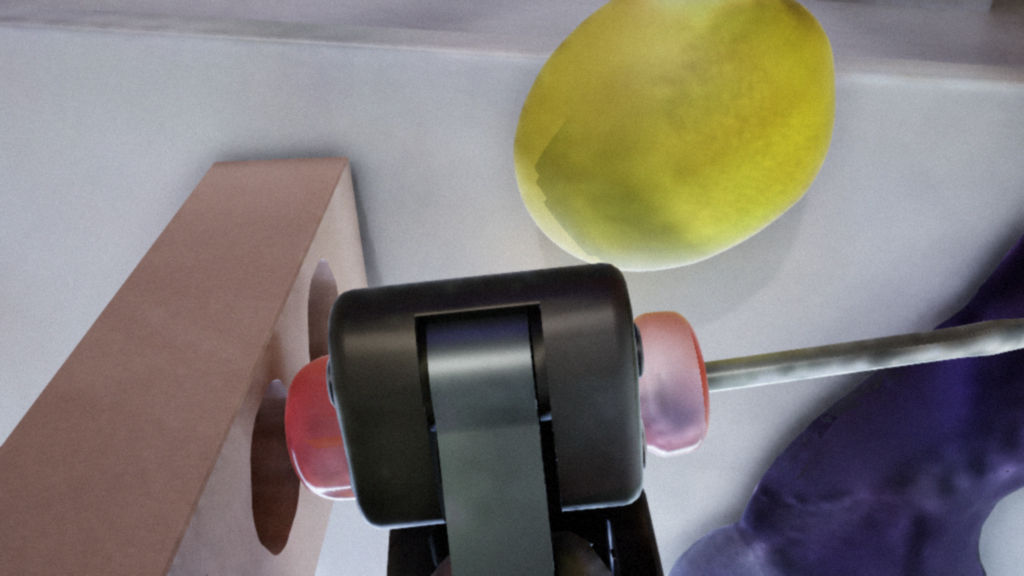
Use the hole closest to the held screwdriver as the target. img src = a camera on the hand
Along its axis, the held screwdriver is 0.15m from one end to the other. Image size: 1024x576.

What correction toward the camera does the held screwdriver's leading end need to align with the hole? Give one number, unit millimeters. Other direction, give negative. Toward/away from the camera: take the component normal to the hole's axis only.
+1.2
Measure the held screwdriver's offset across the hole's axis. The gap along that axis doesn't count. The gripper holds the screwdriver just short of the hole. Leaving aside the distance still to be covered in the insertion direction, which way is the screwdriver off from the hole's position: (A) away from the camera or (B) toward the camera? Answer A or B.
A
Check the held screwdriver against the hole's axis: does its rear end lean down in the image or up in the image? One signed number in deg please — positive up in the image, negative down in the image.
+6
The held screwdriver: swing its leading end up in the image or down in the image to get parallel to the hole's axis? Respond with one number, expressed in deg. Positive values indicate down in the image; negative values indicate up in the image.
-6
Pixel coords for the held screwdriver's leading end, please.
(292, 432)
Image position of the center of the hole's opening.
(277, 466)
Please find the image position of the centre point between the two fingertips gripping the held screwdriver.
(515, 368)
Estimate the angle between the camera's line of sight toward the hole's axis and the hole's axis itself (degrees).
73°
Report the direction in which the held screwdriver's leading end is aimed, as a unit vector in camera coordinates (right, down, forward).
[-0.99, 0.14, 0.03]
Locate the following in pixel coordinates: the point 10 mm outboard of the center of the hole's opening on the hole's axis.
(327, 465)
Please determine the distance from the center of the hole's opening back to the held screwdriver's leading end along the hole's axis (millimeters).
2.6 mm
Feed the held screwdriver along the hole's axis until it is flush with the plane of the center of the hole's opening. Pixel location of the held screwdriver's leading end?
(279, 433)
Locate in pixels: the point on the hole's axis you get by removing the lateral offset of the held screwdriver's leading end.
(290, 465)
